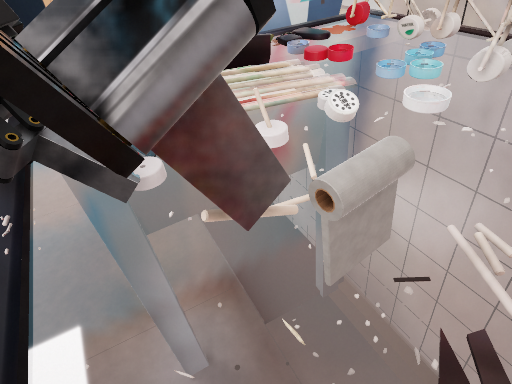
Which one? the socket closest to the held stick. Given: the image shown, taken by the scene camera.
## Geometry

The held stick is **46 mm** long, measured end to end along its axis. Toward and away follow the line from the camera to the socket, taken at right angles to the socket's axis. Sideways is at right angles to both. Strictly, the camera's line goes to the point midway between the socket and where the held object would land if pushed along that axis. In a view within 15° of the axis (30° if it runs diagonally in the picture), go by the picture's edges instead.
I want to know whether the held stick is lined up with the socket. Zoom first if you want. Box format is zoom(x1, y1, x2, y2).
zoom(240, 160, 350, 270)
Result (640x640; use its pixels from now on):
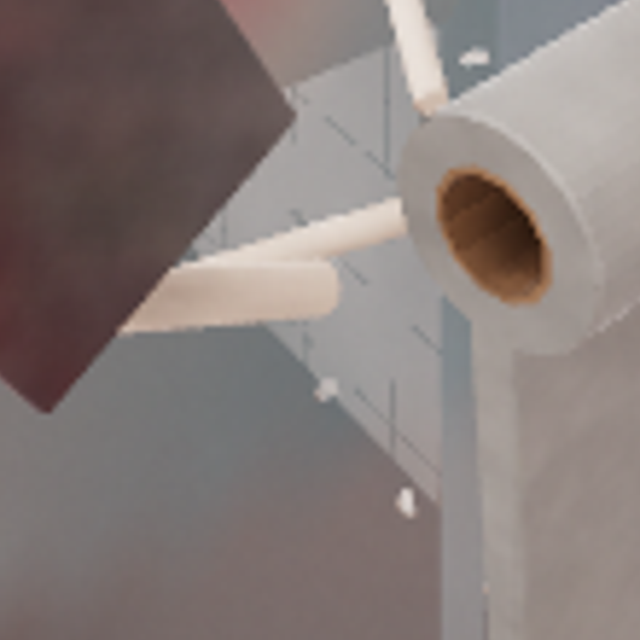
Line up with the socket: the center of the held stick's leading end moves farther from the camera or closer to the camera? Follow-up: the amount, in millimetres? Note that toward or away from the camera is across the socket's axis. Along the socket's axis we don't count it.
5 mm closer
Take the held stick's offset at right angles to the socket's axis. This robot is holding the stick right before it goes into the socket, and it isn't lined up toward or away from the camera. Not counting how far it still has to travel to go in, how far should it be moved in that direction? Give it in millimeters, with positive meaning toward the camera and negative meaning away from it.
+5 mm
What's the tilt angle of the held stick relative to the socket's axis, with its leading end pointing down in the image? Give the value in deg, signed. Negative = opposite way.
18
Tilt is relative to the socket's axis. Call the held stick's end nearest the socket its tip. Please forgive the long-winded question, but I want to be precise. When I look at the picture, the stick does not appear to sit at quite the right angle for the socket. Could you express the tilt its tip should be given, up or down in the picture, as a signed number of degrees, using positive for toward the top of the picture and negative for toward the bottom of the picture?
+18°
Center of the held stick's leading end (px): (323, 287)
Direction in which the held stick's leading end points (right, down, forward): [0.74, -0.01, 0.67]
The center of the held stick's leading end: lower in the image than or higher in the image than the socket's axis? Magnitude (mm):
3 mm higher
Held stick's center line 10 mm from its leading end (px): (227, 294)
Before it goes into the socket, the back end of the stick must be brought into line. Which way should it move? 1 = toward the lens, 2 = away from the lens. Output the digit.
2
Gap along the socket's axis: 11 mm
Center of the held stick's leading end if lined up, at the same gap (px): (381, 307)
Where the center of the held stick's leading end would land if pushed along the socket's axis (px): (431, 220)
